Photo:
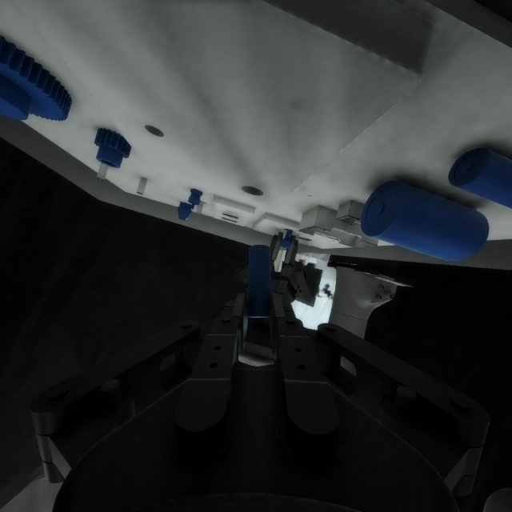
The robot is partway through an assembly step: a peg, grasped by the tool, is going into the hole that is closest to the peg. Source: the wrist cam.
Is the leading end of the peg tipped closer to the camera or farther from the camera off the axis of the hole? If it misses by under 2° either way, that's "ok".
farther
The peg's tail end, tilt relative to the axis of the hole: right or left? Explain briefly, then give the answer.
Leading end at [259, 247]
50 mm back along its center line: [259, 316]
If it were straight, that would be at [242, 312]
The difference has a component of 15.4 px right
At about 1.39 px/mm, that's 15.4 / 1.39 = 11.1 mm
Its tail end leans asin(11.1 / 50) = 13° that way, so its leading end points left
Final answer: right
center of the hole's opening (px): [252, 191]
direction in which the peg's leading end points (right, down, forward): [0.01, -0.96, 0.28]
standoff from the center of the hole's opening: 39.1 mm
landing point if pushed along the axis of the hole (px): [272, 198]
